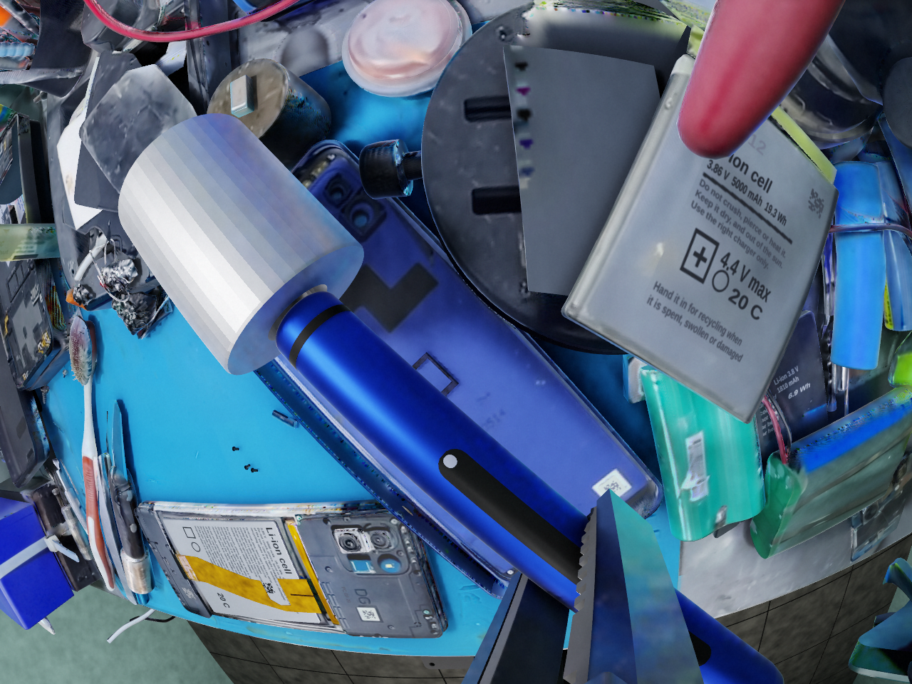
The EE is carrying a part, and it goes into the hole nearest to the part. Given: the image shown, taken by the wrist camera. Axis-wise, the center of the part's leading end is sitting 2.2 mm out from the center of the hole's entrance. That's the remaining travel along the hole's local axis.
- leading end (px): (301, 318)
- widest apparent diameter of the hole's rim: 79 px
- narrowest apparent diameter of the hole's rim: 21 px
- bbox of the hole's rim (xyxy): [268, 284, 327, 340]
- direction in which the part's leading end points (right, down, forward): [-0.75, -0.64, 0.16]
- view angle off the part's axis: 63°
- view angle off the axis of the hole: 74°
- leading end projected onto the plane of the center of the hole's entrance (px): (294, 310)

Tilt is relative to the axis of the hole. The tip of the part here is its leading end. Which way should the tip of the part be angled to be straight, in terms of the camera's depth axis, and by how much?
Toward the camera, 12°

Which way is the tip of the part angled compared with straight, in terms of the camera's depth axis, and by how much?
Away from the camera, 12°

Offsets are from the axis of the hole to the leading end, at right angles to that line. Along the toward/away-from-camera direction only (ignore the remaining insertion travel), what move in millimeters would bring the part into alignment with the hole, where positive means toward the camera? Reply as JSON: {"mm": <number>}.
{"mm": -3.0}
